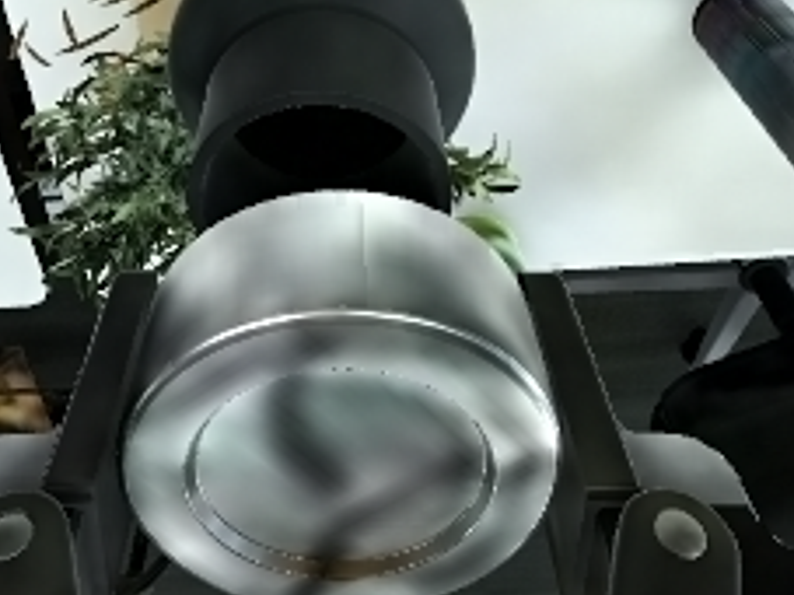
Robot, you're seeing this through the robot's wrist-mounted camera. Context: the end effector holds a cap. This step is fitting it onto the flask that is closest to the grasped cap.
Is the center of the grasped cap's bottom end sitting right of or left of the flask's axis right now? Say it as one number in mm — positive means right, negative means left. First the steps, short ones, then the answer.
Leading end at (338, 343), flask at (319, 203)
Gap along the axis ≈ 31.2 mm
Pushed straight on, it lands at (337, 204)
Its miss has a component of 18.2 px right
Scale that way ≈ 5.45 px/mm
Offset = 18.2 / 5.45 = 3.3 mm
Answer: +3.3

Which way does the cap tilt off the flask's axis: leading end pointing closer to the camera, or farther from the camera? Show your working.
If it were straight, the cap would be seen about 50° from end-on
It's seen about 46° from end-on
Its tail end leans 50 - 46 = 4° closer to the camera, so its leading end points farther from the camera
Answer: farther

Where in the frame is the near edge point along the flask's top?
(319, 90)

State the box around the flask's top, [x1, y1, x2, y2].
[185, 92, 454, 299]

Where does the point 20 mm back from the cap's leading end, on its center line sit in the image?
(340, 463)
